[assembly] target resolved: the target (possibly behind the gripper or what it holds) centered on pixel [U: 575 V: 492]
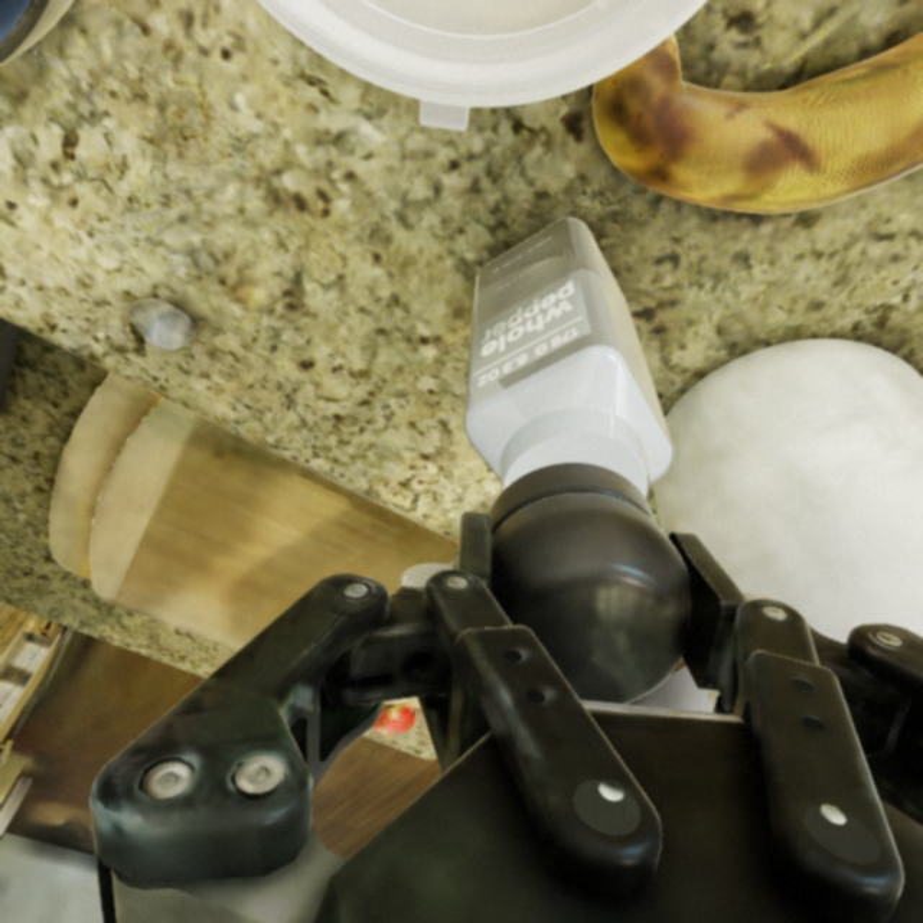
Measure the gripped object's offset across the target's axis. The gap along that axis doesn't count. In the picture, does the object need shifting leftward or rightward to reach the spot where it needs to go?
It needs shifting rightward.
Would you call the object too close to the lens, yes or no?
No
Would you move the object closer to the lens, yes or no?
Yes
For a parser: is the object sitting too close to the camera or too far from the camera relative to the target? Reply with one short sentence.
It is too far from the camera.
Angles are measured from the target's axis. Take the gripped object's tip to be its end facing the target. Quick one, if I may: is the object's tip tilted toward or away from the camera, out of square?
Away
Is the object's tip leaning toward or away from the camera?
It's leaning away from the camera.
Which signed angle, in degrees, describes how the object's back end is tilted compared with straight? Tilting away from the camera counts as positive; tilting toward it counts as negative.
-9°
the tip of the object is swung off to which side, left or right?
left
